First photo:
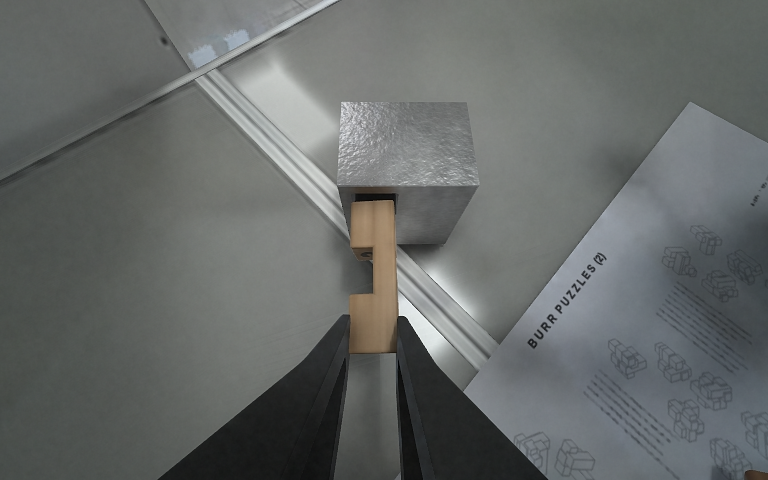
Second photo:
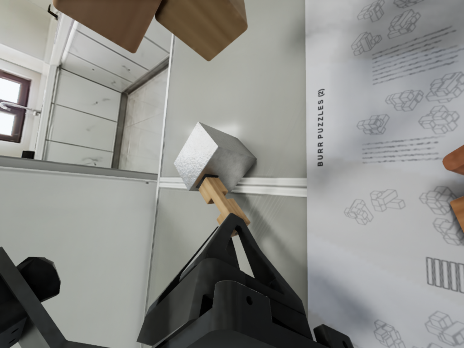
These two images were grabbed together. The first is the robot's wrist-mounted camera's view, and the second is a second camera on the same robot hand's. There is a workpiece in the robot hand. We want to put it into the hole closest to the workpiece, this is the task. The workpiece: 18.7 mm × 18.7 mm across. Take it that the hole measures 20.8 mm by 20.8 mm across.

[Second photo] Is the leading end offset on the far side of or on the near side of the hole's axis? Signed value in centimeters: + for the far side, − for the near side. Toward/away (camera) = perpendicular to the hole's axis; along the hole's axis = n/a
0.05

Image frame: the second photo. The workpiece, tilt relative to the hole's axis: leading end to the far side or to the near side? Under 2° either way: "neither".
neither

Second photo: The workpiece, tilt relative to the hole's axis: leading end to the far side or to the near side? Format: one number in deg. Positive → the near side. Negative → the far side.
0

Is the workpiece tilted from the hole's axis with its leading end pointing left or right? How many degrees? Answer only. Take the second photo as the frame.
left, 1°
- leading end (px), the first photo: [374, 209]
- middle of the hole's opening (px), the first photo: [375, 205]
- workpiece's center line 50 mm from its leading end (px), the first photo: [375, 321]
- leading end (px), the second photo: [208, 183]
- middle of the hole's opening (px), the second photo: [207, 181]
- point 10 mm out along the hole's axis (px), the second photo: [211, 188]
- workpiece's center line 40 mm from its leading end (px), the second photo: [227, 211]
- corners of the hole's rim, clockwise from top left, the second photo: [205, 173], [219, 175], [209, 188], [195, 187]
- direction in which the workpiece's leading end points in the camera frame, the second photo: [-0.52, -0.66, 0.53]
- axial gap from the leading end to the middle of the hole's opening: 0.22 cm
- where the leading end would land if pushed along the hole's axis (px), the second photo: [207, 181]
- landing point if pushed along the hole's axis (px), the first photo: [374, 205]
